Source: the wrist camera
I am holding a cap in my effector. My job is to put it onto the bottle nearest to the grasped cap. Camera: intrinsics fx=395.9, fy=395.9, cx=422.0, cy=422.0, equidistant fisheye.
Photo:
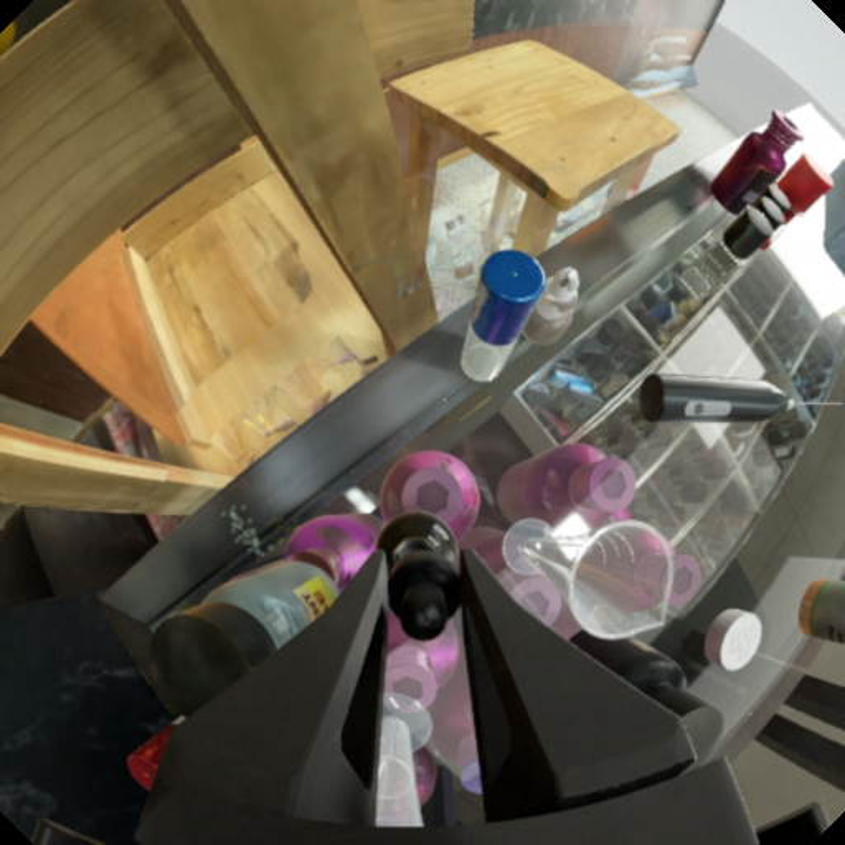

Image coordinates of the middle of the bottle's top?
(414, 561)

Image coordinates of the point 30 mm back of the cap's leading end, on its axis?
(423, 619)

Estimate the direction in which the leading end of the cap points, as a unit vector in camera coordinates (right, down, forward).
[0.01, 0.10, 1.00]

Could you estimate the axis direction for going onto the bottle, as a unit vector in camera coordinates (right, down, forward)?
[0.01, 0.21, 0.98]

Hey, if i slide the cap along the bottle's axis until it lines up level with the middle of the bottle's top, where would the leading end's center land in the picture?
(424, 572)

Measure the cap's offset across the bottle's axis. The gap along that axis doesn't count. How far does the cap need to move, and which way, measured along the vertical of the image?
4.1 mm toward the top

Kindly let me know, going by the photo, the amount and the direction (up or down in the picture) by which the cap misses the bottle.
Down, 4.1 mm

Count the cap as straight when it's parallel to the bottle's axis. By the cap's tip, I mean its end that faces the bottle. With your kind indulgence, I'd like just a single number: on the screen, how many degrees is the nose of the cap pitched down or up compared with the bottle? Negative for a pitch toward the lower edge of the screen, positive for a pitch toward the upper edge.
+6°

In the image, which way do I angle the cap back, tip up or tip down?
Tip down
